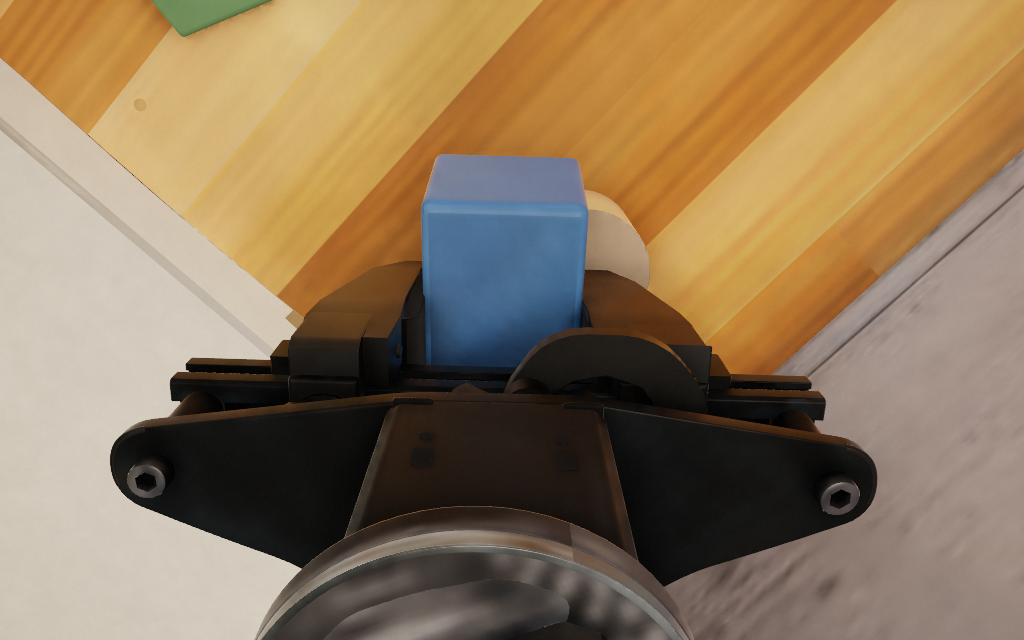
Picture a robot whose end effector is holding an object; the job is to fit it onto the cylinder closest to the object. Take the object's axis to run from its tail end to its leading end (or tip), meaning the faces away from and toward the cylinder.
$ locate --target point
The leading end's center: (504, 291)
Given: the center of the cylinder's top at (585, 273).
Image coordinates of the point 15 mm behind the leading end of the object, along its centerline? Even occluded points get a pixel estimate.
(502, 323)

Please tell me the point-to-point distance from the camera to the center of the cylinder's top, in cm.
18.5 cm

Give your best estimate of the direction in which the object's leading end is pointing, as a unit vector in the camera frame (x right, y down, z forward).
[0.01, -0.45, 0.89]

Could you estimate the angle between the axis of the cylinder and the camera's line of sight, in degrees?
14

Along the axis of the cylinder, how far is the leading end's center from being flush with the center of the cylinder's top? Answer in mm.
Unclear when looking along the axis: about 0 to 9 mm. A look from the side would settle it.

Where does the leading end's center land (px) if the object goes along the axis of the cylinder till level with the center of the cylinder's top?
(504, 284)

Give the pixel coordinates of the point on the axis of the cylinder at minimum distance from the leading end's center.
(587, 280)

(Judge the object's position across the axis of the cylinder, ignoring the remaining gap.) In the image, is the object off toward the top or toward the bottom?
Bottom

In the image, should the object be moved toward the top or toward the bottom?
Top

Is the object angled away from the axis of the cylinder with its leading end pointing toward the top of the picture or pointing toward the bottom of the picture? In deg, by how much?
10° up

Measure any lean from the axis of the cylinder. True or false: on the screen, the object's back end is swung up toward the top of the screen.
False
